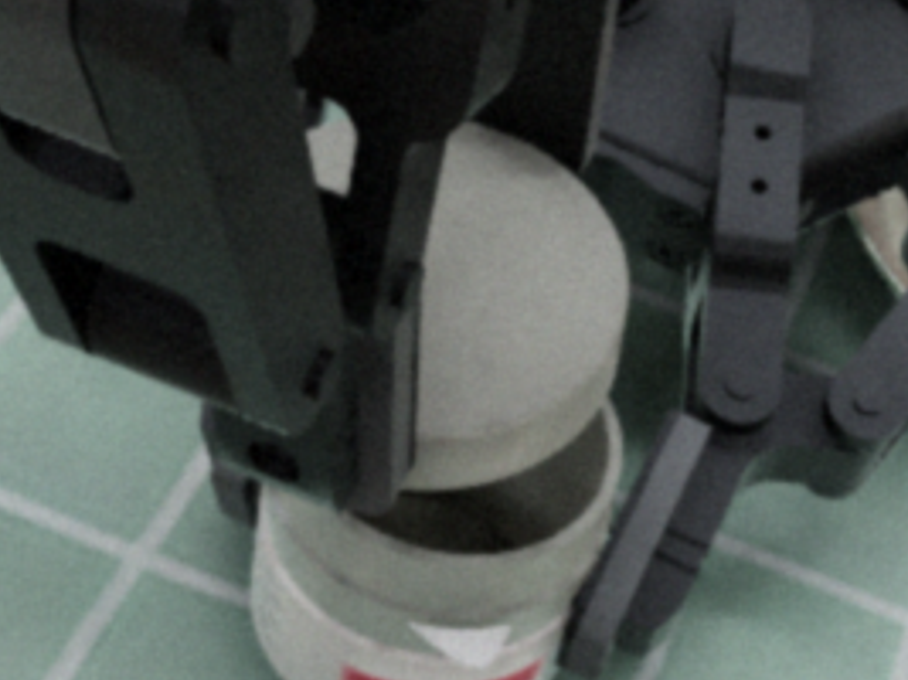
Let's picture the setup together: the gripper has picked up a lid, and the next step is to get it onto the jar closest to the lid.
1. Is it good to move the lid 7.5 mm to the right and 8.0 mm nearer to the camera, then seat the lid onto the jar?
Not yet. Tilt the lid's rear end 6° to the right and 4° further from the camera, pivoting on its lower end. Then make that move, and push it straight on.
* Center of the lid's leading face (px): (417, 324)
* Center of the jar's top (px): (455, 425)
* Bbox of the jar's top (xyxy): [277, 296, 621, 566]
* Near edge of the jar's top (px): (426, 562)
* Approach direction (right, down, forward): [-0.25, 0.52, 0.82]
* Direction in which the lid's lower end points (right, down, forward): [-0.15, 0.48, 0.87]
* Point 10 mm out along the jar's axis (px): (467, 374)
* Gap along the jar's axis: 8.5 mm
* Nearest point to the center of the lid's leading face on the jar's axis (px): (465, 382)
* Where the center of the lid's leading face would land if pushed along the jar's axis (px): (409, 367)
